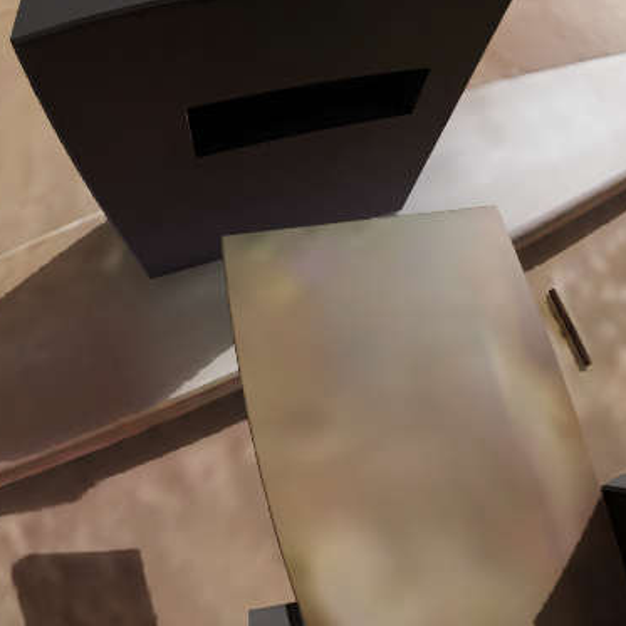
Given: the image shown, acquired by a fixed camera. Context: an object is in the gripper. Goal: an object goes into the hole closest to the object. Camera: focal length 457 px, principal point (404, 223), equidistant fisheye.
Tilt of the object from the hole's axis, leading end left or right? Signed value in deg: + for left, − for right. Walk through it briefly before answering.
Leading end at (364, 235)
50 mm back along its center line: (451, 519)
If it were straight, that would be at (480, 500)
The difference has a component of 33.4 px left
At about 6.35 px/mm, that's 33.4 / 6.35 = 5.3 mm
Its rear end leans asin(5.3 / 50) = 6° that way, so its leading end points right
Answer: -6

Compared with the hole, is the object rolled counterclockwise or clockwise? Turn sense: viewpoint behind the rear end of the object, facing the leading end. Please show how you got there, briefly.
Across its leading end, its midline runs from (222, 252) to (484, 219)
Matched to the hole, that would run from (223, 256) to (486, 216)
So it's rolled about 3° clockwise
Answer: clockwise

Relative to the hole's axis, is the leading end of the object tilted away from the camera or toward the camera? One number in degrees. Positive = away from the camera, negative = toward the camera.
6

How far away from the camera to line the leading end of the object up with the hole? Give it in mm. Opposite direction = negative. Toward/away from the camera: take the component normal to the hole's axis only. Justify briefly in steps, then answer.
Leading end at (364, 235), hole at (312, 109)
Gap along the axis ≈ 34.7 mm
Pushed straight in, it lands at (307, 91)
Its miss has a component of 18.5 px toward the camera
Scale that way ≈ 2.79 px/mm
Offset = 18.5 / 2.79 = 6.6 mm
Answer: 6.6

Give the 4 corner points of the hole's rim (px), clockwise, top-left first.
(185, 109), (431, 67), (411, 113), (195, 158)

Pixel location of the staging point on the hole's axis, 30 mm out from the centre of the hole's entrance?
(359, 225)

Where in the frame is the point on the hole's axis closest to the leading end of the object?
(367, 246)
